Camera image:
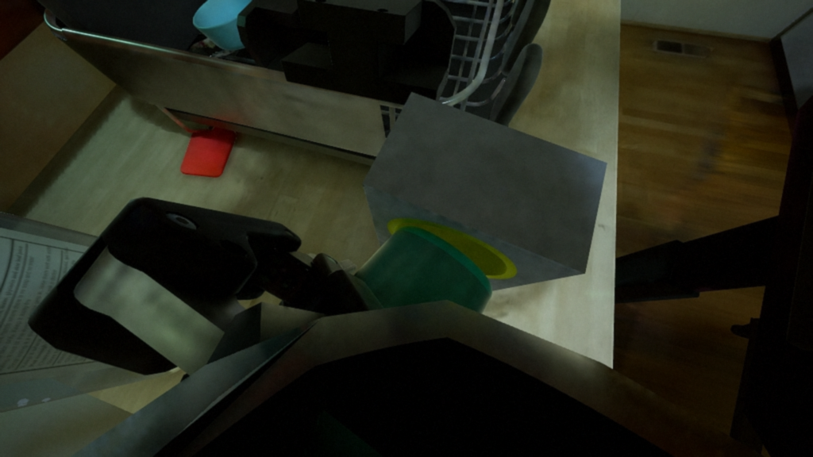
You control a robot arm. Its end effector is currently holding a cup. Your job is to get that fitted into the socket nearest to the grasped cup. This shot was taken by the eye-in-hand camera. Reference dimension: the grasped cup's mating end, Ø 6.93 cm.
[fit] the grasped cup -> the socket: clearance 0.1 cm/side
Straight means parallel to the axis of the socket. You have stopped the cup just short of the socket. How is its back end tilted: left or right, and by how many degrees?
Left, 14°
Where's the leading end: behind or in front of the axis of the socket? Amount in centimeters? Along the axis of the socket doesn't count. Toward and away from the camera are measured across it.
Hard to tell from this view: somewhere between 0.90 cm in front and 0.10 cm behind. A closer look or another angle would help.
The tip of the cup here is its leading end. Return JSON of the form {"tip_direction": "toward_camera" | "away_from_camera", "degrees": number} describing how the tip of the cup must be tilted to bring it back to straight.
{"tip_direction": "toward_camera", "degrees": 2}
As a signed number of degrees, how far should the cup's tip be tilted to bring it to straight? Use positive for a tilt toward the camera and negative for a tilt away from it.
+2°
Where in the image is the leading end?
[443, 260]
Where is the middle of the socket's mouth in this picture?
[447, 251]
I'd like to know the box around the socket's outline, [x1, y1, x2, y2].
[394, 223, 506, 275]
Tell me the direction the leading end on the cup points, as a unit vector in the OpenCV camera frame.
[0.60, -0.75, 0.27]
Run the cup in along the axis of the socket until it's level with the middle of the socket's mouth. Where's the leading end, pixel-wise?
[448, 248]
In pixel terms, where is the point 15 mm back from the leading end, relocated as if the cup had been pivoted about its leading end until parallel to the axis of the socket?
[434, 284]
